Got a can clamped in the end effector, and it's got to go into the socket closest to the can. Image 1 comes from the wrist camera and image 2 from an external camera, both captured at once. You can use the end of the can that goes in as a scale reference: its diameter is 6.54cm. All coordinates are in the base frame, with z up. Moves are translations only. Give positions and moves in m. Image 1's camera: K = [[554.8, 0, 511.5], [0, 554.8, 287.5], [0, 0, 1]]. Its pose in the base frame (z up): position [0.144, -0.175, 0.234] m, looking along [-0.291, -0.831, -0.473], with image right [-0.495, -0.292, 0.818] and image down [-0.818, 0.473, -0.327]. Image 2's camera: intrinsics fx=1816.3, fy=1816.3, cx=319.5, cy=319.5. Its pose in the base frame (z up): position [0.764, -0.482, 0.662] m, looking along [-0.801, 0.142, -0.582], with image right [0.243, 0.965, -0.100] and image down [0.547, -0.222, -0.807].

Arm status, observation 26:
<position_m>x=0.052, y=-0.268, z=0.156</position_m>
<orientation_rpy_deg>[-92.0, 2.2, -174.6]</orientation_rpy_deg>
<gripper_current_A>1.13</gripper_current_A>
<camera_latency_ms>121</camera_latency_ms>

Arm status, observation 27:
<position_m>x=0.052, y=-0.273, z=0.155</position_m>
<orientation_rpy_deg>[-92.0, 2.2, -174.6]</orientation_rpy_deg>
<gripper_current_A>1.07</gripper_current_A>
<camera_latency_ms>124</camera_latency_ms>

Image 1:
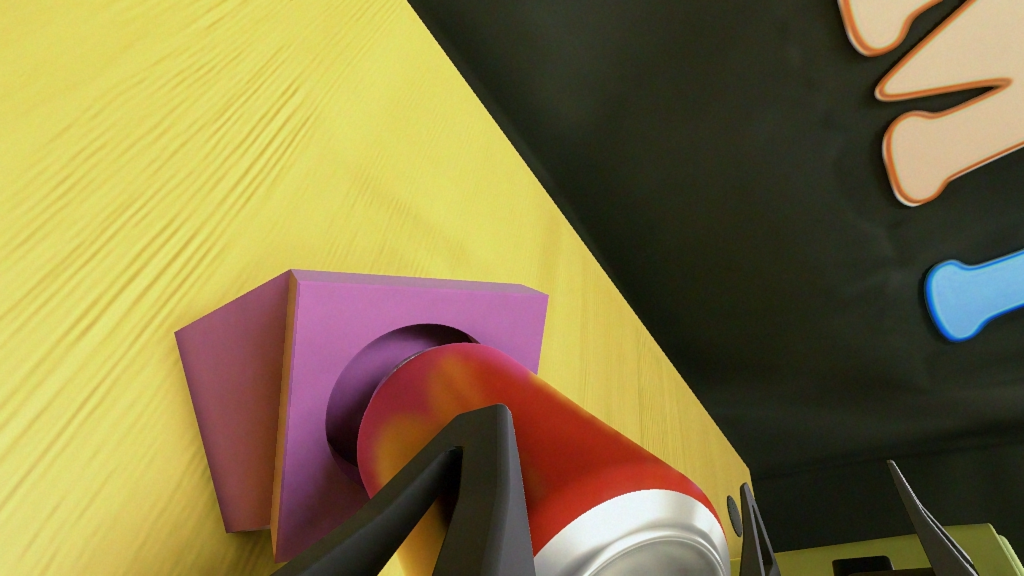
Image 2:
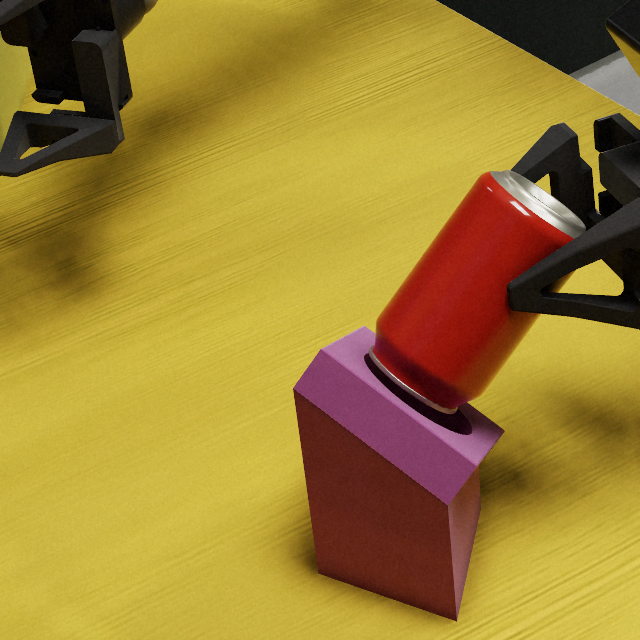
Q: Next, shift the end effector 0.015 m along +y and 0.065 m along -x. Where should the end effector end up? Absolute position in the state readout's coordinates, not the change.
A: x=-0.013, y=-0.258, z=0.155
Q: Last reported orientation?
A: [-92.0, 2.2, -174.6]
